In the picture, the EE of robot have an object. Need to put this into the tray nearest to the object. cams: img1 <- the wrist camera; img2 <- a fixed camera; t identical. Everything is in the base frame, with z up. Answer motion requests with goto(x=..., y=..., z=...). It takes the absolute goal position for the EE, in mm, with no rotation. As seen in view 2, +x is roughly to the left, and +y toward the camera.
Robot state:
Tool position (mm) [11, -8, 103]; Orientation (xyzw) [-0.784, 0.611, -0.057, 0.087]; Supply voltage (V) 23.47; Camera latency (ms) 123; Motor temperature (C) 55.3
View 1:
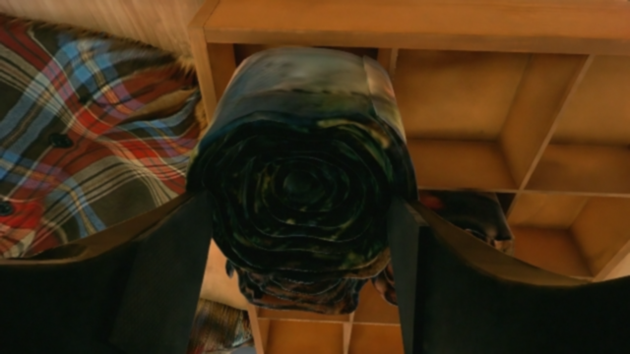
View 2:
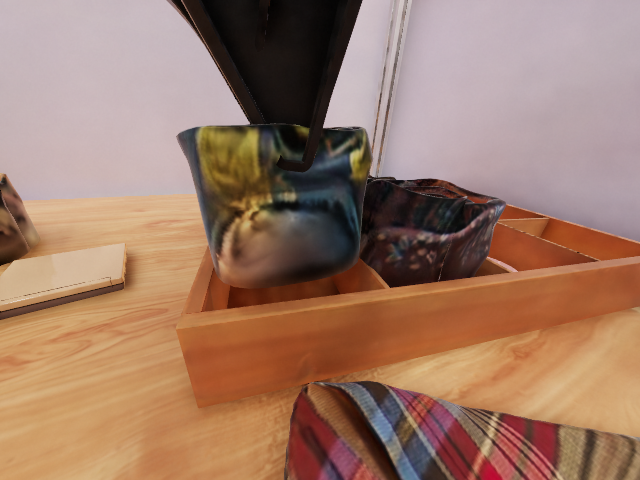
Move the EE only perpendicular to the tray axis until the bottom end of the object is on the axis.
goto(x=8, y=-3, z=103)

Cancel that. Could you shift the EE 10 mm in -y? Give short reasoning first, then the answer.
Now at [11, -8, 103]
Move by [0, -10, 0]
x: 11 + 0 = 11
y: -8 - 10 = -18
z: 103 + 0 = 103
Final answer: goto(x=11, y=-18, z=103)
